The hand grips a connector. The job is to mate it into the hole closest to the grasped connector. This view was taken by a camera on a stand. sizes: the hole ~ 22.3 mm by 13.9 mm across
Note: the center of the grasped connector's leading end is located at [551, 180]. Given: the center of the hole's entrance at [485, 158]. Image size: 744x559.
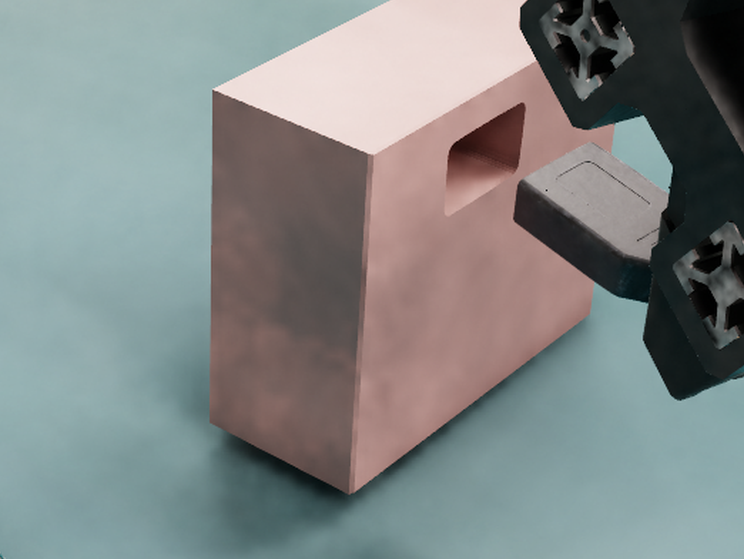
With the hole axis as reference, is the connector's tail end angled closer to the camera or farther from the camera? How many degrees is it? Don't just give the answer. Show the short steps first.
If it were straight, the connector would be seen about 64° from end-on
It's seen about 60° from end-on
Its tail end leans 64 - 60 = 4° closer to the camera, so its leading end points farther from the camera
Answer: Closer, 4 deg
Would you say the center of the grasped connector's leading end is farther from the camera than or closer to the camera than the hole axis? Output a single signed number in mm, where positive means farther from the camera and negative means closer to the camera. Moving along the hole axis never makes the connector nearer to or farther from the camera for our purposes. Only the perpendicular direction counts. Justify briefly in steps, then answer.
Leading end at [551, 180], hole at [485, 158]
Gap along the axis ≈ 14.2 mm
Pushed straight in, it lands at [478, 151]
Its miss has a component of 8.7 px closer to the camera
Scale that way ≈ 2.88 px/mm
Offset = 8.7 / 2.88 = 3.0 mm
Answer: -3.0
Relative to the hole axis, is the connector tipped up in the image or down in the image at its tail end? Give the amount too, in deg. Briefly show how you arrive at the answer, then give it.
Leading end at [551, 180]
20 mm back along its center line: [642, 245]
If it were straight, that would be at [658, 223]
The difference has a component of 27.1 px down in the image
At about 6.47 px/mm, that's 27.1 / 6.47 = 4.2 mm
Its tail end leans asin(4.2 / 20) = 12° that way, so its leading end points up in the image
Answer: Down, 12 deg
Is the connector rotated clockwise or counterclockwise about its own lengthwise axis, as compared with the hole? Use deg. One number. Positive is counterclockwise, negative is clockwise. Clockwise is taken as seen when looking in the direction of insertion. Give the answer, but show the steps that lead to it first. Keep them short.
Across its leading end, its midline runs from [512, 201] to [589, 159]
Matched to the hole, that would run from [513, 195] to [587, 164]
So it's rolled about 7° counterclockwise
Answer: +7
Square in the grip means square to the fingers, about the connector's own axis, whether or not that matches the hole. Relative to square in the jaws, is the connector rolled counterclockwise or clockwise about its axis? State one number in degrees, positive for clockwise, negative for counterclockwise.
-11
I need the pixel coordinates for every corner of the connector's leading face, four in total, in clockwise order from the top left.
[515, 178], [592, 136], [585, 181], [509, 223]
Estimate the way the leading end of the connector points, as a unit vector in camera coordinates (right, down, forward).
[-0.66, -0.55, 0.51]
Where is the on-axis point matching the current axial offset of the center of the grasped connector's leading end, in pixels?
[557, 187]
